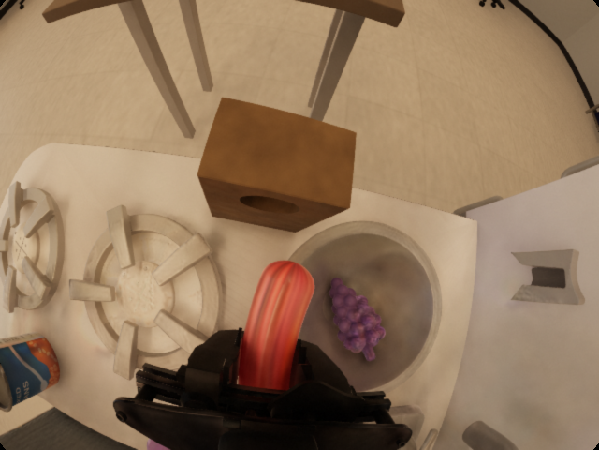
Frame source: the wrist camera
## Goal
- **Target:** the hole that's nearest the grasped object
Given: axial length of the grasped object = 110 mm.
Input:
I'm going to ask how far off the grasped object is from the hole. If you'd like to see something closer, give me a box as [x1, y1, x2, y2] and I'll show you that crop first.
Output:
[170, 150, 440, 420]
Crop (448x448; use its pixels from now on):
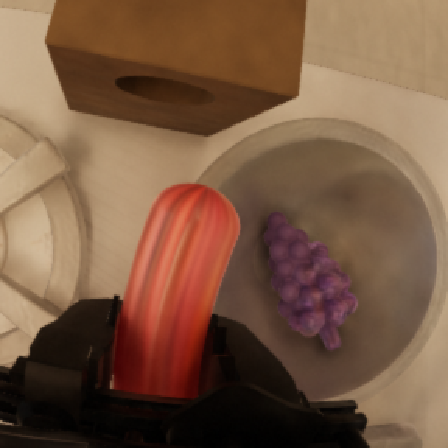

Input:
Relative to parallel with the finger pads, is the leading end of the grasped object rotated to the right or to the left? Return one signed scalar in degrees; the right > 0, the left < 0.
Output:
-0.5

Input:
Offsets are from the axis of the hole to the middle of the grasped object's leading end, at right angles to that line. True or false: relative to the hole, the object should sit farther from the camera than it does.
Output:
True

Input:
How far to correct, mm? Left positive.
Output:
13.6 mm

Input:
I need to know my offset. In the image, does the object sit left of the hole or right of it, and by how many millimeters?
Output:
Right of it, 13.6 mm

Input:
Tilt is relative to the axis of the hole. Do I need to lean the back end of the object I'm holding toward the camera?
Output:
Yes.

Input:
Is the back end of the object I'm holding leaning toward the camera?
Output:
No.
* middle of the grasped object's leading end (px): (196, 183)
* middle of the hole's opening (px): (164, 91)
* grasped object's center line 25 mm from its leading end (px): (184, 268)
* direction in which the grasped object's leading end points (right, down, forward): [0.14, -0.99, 0.10]
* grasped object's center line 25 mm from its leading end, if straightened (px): (183, 270)
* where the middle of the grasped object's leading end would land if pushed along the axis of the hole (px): (210, 94)
